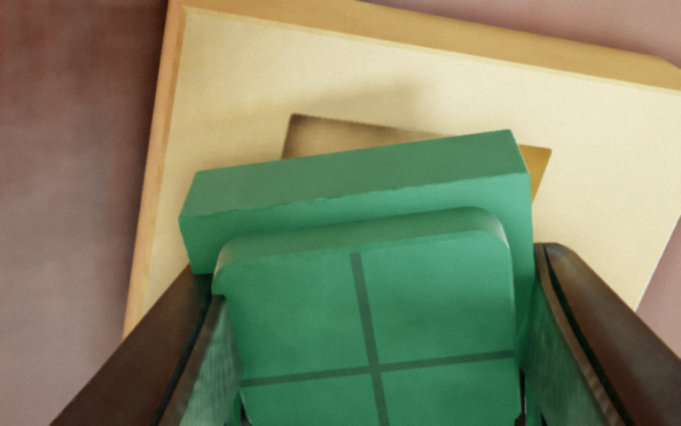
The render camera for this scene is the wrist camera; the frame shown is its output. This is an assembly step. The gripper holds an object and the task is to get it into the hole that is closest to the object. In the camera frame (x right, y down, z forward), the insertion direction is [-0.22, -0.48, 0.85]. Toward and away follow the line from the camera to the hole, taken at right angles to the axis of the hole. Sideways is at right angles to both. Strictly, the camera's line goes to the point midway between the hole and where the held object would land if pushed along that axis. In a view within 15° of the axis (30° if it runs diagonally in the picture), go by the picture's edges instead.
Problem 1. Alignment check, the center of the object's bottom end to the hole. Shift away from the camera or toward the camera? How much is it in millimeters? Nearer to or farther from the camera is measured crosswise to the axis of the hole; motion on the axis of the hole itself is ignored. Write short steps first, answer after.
Leading end at [372, 281], hole at [392, 253]
Gap along the axis ≈ 21.4 mm
Pushed straight in, it lands at [329, 190]
Its miss has a component of 84.5 px toward the camera
Scale that way ≈ 6.28 px/mm
Offset = 84.5 / 6.28 = 13.5 mm
=> away, 13.5 mm
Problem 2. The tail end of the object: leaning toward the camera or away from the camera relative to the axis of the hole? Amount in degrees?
toward, 6°
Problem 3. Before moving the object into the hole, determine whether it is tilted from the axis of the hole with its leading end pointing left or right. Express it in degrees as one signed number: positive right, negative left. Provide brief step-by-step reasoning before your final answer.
Leading end at [372, 281]
10 mm back along its center line: [373, 340]
If it were straight, that would be at [398, 339]
The difference has a component of 22.6 px left
At about 10.39 px/mm, that's 22.6 / 10.39 = 2.2 mm
Its tail end leans asin(2.2 / 10) = 13° that way, so its leading end points right
=> 13
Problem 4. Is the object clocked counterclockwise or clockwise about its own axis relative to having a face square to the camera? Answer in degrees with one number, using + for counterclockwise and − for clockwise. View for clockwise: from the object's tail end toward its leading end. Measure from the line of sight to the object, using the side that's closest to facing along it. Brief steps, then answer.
Across its leading end, its midline runs from [229, 299] to [519, 264]
Square to the camera, that would run from [226, 286] to [519, 277]
So it's rolled about 6° counterclockwise
=> 6
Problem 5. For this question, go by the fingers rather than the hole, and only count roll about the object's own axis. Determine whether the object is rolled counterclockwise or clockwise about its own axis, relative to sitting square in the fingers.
counterclockwise
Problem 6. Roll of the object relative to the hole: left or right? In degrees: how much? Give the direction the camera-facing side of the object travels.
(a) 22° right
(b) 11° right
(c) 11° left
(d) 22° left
d
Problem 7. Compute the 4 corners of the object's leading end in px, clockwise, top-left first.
[194, 171], [511, 128], [526, 378], [258, 406]
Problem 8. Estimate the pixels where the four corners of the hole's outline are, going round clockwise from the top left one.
[290, 112], [553, 148], [472, 364], [238, 353]
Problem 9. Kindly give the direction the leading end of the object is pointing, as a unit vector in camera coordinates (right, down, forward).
[0.02, -0.49, 0.87]
